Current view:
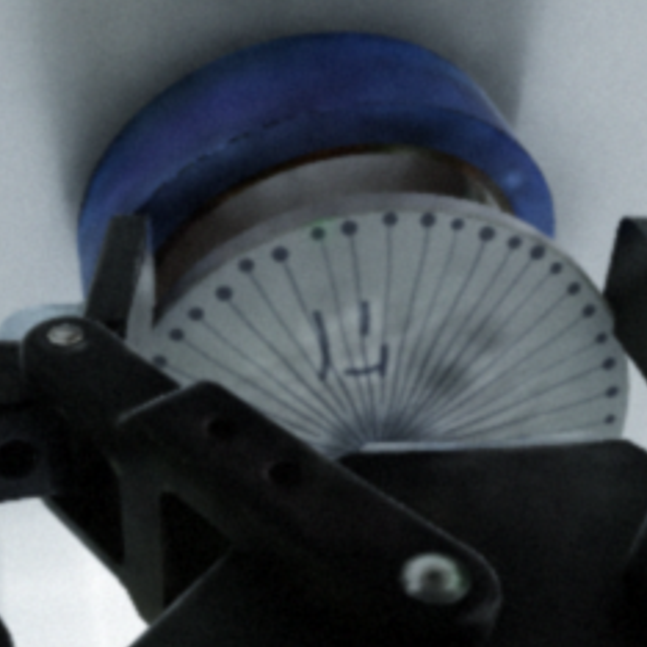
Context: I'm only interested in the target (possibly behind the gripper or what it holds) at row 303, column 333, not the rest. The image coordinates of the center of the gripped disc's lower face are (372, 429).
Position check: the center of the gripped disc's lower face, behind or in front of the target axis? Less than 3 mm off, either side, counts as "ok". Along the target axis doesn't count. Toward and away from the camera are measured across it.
Behind
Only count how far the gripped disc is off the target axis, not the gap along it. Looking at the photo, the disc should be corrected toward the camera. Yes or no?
Yes
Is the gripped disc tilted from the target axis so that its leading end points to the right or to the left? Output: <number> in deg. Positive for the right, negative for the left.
4
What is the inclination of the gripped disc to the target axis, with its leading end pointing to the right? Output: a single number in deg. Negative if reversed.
4
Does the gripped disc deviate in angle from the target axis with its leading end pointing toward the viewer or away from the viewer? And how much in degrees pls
Away, 20°
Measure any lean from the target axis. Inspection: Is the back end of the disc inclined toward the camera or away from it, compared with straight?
The back end is inclined 20° toward the camera.
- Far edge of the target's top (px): (378, 424)
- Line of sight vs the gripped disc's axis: 39°
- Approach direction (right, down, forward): [-0.18, -0.59, 0.79]
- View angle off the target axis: 50°
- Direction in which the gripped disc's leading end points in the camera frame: [0.00, -0.33, 0.94]
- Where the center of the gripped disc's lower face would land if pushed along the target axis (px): (344, 351)
